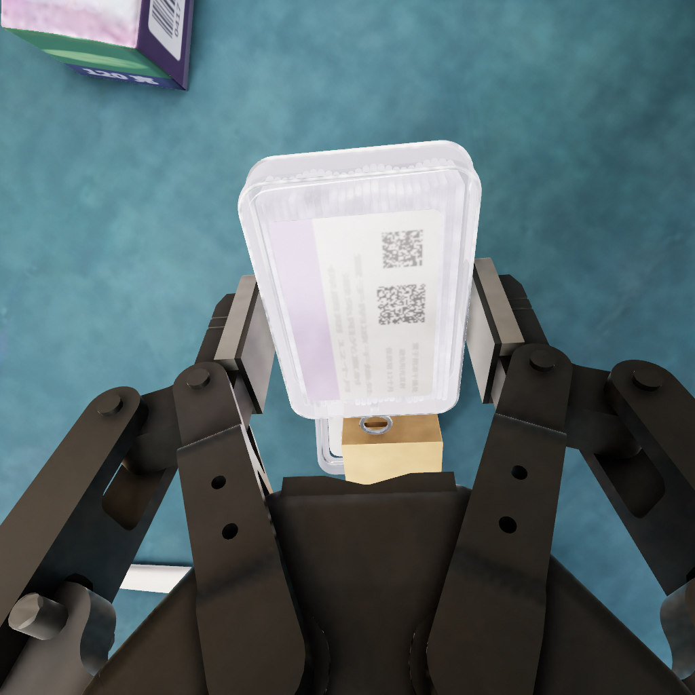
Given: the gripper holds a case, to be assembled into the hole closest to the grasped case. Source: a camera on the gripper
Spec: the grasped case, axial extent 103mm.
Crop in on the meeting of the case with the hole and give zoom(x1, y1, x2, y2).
zoom(310, 320, 470, 480)
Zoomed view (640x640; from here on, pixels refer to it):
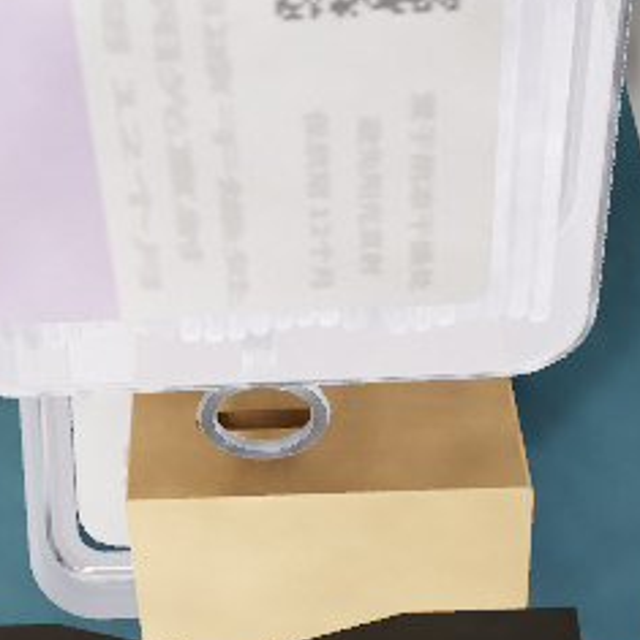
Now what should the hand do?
Swing the case's rear end 6.5° to the far side, pivoting on its leading end. Move the case 6.2 mm to the far side. Then guide it straight in.
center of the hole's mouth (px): [262, 419]
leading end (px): [267, 455]
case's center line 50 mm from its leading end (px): [234, 61]
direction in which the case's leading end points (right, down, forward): [0.10, 0.75, 0.65]
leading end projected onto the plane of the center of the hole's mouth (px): [267, 464]
